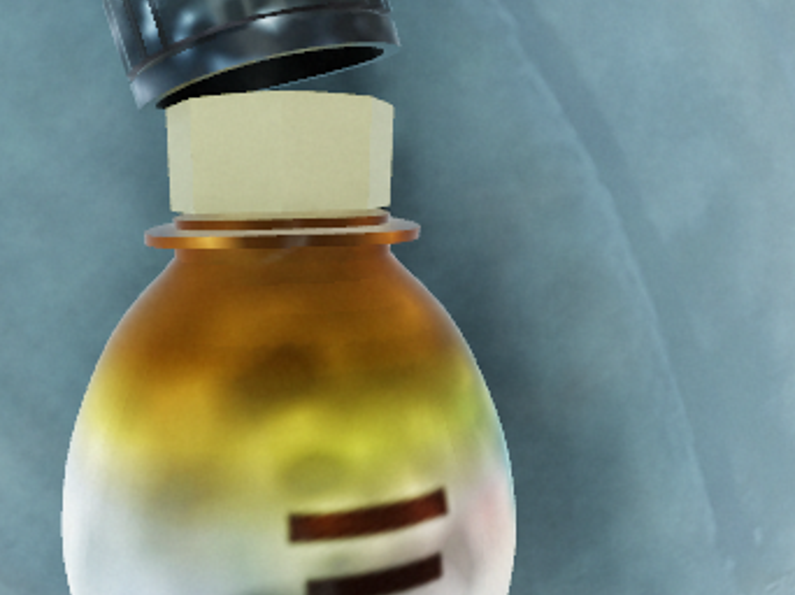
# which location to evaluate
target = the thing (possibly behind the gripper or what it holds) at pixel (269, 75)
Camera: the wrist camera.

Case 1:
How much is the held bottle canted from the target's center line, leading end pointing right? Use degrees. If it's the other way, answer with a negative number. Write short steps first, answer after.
Leading end at [279, 100]
50 mm back along its center line: [287, 471]
If it were straight, that would be at [372, 460]
The difference has a component of 84.7 px left
At about 7.13 px/mm, that's 84.7 / 7.13 = 11.9 mm
Its back end leans asin(11.9 / 50) = 14° that way, so its leading end points right
So: 14
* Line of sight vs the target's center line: 82°
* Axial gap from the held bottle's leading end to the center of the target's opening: 3.8 mm
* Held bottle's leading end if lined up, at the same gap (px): [277, 103]
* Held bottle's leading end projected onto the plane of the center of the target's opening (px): [271, 72]
